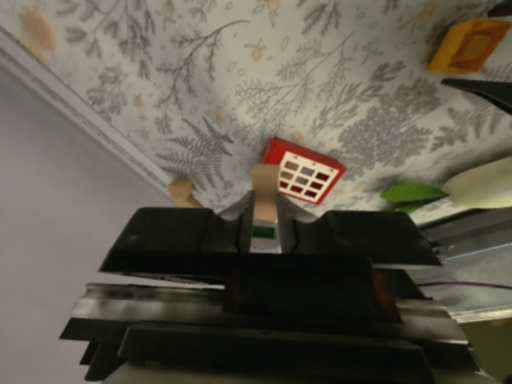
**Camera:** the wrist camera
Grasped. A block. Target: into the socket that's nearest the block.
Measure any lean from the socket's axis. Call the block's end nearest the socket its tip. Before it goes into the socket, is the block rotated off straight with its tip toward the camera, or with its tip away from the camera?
It's rotated with its tip away from the camera.
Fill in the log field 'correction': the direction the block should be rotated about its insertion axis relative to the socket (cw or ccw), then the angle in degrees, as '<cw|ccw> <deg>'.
ccw 10
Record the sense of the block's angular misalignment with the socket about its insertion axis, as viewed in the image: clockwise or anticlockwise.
clockwise
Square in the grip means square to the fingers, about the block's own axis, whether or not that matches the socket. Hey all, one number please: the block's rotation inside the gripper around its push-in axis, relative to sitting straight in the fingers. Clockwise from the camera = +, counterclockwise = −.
10°
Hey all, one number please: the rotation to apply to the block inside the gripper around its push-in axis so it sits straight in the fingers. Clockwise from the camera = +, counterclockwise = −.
-10°
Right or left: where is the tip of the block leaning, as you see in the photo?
right
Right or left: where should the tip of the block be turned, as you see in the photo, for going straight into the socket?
left
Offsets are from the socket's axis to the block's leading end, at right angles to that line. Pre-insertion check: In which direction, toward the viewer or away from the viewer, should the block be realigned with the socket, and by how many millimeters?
Away from the viewer, 4.7 mm
